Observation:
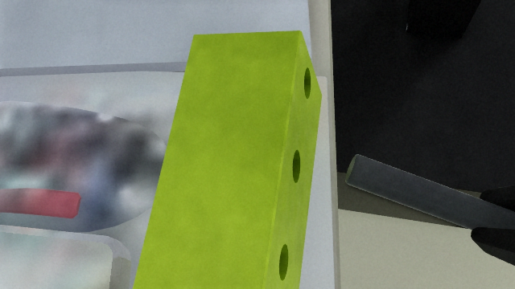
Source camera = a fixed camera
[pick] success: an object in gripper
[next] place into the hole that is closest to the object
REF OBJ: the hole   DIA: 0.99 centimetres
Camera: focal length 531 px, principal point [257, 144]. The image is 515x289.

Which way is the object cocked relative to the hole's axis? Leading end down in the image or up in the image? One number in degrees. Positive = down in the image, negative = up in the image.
-18
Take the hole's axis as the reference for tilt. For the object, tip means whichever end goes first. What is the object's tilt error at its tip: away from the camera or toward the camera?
The tip is off by 18° toward the camera.
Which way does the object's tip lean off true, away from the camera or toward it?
Toward
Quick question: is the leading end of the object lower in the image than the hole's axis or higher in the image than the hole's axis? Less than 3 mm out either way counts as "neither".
neither
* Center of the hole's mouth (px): [296, 166]
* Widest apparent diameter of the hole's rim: 34 px
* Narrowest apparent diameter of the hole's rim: 8 px
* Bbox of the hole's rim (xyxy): [292, 149, 300, 183]
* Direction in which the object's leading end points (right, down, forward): [-0.94, -0.34, 0.01]
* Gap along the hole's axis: 15.6 mm
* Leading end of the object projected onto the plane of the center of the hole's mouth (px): [296, 166]
